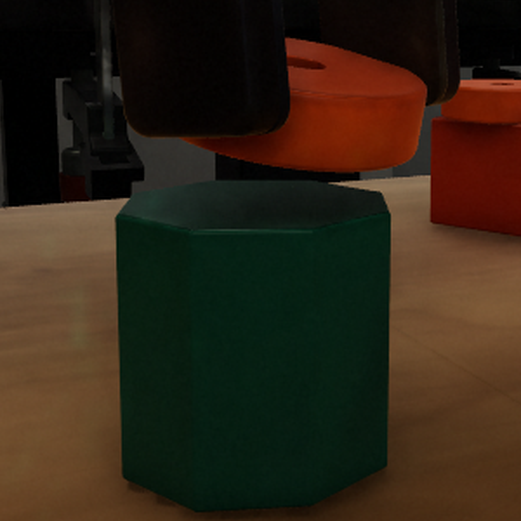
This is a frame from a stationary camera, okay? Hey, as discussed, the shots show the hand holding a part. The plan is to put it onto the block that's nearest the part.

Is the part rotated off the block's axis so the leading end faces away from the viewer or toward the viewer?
Away
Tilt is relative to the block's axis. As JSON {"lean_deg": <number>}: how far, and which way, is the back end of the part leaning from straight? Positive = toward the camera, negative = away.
{"lean_deg": 8}
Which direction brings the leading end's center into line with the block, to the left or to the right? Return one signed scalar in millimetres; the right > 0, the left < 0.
-4
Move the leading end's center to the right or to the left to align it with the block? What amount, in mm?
Left, 4 mm
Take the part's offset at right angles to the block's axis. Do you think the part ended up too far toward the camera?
Yes
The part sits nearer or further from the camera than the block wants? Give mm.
Nearer, 2 mm.
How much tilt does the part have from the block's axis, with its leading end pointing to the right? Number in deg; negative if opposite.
-8
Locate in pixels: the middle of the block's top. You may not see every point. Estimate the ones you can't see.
(256, 201)
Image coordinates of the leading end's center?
(286, 131)
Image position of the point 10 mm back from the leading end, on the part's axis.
(297, 61)
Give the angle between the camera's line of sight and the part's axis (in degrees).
75°
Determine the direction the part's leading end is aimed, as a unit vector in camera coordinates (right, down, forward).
[-0.19, 0.95, 0.26]
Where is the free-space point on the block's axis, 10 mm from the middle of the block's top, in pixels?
(256, 132)
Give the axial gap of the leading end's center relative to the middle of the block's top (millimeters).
10 mm
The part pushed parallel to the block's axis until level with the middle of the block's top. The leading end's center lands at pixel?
(286, 204)
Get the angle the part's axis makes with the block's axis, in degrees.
12°
